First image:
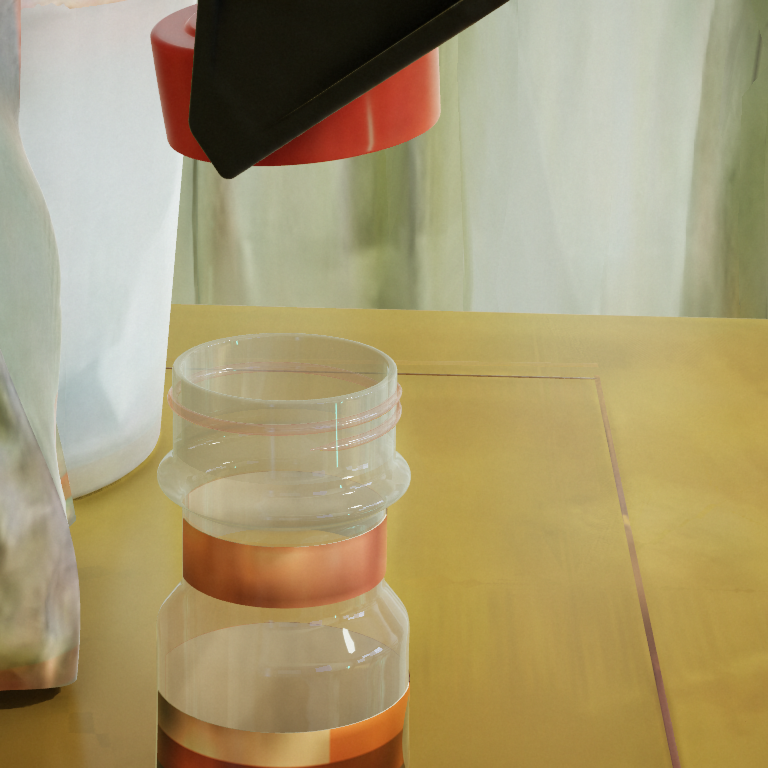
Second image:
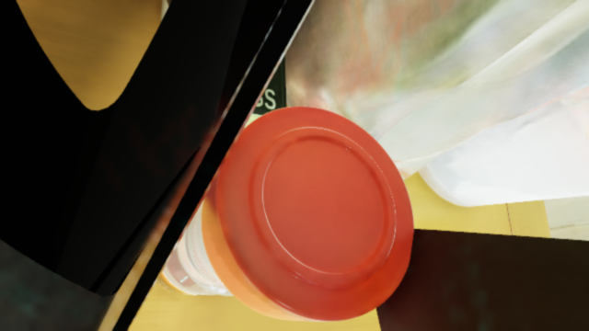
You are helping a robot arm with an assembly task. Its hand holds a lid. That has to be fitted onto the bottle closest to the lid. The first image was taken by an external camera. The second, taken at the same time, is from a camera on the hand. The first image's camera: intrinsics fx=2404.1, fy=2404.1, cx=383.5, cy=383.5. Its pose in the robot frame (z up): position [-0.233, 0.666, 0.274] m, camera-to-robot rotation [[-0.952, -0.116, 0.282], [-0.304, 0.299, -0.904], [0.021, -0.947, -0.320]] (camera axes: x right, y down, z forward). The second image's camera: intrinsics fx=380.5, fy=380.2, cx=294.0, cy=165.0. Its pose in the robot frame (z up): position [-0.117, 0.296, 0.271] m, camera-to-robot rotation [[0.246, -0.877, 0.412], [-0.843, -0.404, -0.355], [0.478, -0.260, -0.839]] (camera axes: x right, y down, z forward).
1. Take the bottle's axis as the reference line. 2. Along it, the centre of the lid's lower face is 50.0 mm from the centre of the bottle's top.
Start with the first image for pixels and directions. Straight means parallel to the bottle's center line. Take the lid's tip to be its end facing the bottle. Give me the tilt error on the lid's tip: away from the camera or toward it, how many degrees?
Away from the camera, 3.2°
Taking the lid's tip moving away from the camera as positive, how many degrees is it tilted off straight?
3.2°
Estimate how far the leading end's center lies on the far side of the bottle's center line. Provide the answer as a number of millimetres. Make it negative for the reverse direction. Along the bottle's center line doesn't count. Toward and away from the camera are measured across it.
-9.1
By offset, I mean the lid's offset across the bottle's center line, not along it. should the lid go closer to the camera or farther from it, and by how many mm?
farther from the camera, 9.1 mm
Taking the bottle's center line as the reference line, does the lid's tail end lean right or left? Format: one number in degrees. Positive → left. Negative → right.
6.4
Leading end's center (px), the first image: [304, 125]
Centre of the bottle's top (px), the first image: [285, 365]
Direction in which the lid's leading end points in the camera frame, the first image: [0.09, 0.92, 0.37]
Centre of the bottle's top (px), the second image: [252, 231]
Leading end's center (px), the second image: [291, 223]
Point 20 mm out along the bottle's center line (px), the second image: [274, 225]
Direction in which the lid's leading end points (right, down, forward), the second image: [-0.42, 0.37, 0.83]
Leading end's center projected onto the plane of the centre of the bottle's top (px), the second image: [231, 240]
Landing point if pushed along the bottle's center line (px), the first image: [301, 380]
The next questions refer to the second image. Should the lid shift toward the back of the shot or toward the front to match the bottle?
Toward the back
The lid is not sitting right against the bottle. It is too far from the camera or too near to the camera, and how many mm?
Too near to the camera, by 9.6 mm.
